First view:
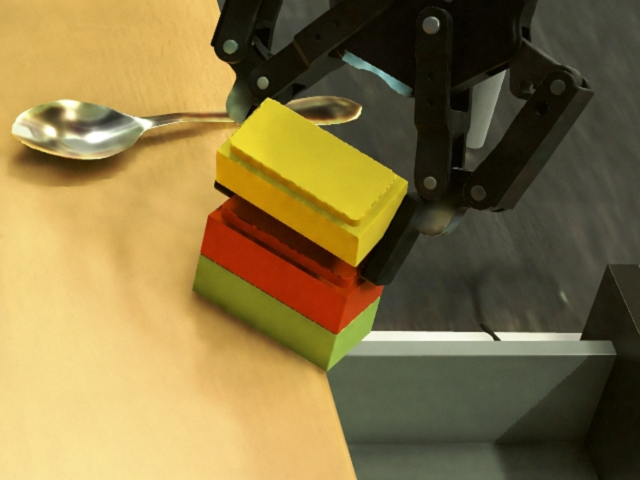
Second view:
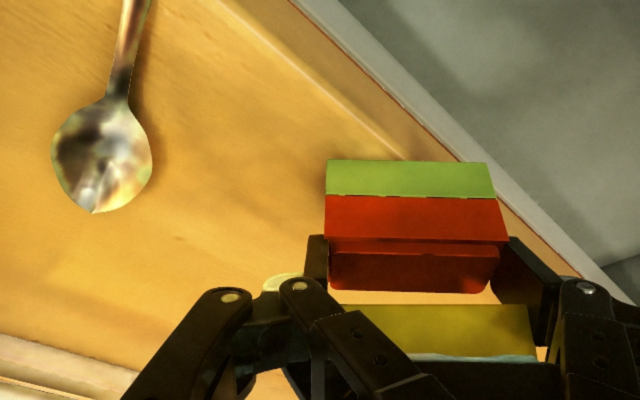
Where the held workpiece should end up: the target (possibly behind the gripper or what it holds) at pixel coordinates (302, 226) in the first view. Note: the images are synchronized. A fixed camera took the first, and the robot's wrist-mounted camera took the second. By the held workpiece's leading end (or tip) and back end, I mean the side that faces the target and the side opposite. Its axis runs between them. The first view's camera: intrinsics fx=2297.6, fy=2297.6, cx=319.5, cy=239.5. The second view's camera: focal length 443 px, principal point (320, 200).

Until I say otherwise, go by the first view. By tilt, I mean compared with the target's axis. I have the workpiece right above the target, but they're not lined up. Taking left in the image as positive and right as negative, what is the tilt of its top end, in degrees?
6°
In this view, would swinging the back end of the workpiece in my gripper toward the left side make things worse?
Yes
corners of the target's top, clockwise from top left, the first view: (218, 205), (259, 174), (386, 248), (347, 281)
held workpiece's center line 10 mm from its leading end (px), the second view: (417, 342)
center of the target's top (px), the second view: (411, 274)
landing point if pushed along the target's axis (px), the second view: (410, 274)
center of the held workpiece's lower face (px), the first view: (309, 196)
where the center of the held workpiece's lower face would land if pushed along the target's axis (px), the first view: (302, 226)
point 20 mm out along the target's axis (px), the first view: (312, 185)
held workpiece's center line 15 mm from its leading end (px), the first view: (311, 172)
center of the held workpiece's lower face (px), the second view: (415, 311)
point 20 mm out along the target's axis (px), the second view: (417, 326)
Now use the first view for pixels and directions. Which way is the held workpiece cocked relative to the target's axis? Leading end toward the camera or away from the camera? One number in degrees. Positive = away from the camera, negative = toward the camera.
17
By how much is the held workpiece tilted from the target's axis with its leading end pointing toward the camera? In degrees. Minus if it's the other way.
-17
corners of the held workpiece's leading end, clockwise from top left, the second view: (322, 303), (528, 303), (491, 318), (321, 318)
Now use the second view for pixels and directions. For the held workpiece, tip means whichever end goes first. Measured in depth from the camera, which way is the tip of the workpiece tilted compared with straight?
Toward the camera
